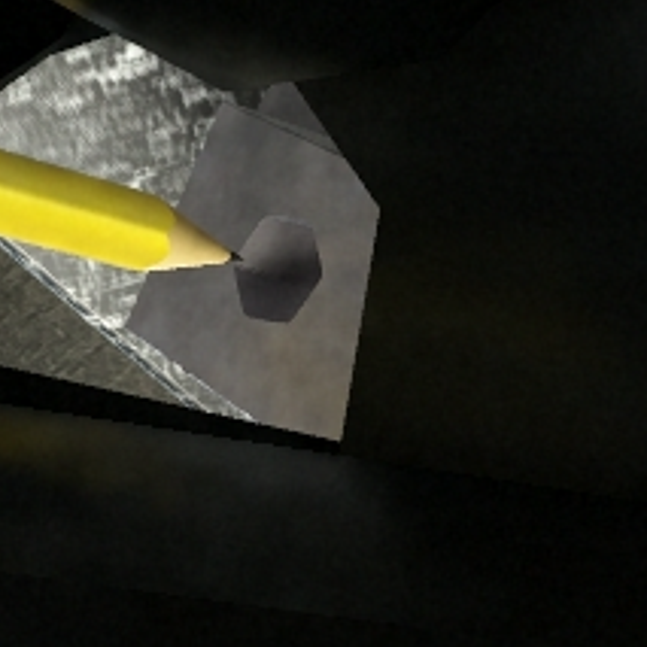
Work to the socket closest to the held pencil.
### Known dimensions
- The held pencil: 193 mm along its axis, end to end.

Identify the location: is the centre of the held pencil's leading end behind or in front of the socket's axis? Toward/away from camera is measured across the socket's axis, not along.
behind
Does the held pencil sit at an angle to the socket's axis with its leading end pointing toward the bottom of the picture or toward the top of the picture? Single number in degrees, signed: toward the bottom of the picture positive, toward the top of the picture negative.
-1
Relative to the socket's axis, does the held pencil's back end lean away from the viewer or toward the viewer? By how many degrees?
7° toward
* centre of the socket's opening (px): [276, 268]
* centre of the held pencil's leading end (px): [243, 260]
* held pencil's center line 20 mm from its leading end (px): [107, 222]
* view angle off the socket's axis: 45°
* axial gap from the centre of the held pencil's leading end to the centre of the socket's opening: 1.6 mm
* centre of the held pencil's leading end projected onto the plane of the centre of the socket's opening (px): [254, 263]
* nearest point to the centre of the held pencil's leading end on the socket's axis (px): [265, 265]
